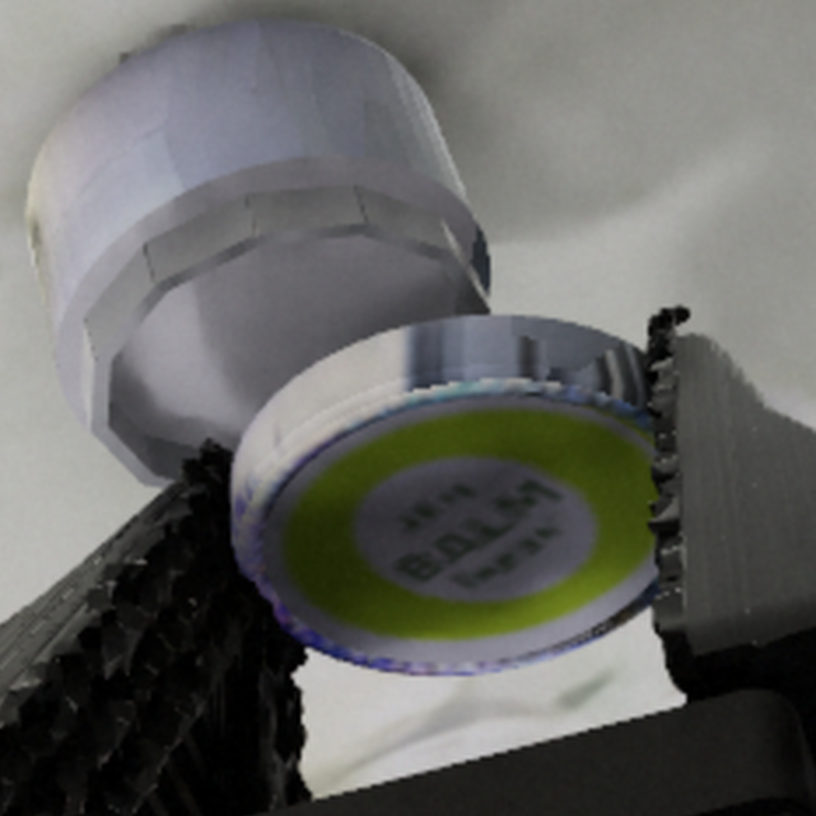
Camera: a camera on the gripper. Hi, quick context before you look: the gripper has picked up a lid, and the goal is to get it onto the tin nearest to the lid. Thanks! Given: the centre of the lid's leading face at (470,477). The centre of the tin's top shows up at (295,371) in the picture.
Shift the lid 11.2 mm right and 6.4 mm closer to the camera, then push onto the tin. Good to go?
No. That move goes the wrong way. Tilt the lid's rear end 12° right and 3° farther from the camera, pivoting on its leading end. Move the lid 11.2 mm left and 6.4 mm closer to the camera. Then guide it straight on.
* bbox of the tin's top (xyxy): [92, 227, 489, 503]
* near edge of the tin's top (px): (245,238)
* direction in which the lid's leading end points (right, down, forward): [-0.13, -0.71, 0.69]
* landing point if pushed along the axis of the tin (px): (432,373)
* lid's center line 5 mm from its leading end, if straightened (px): (486,522)
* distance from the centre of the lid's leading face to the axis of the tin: 12.9 mm
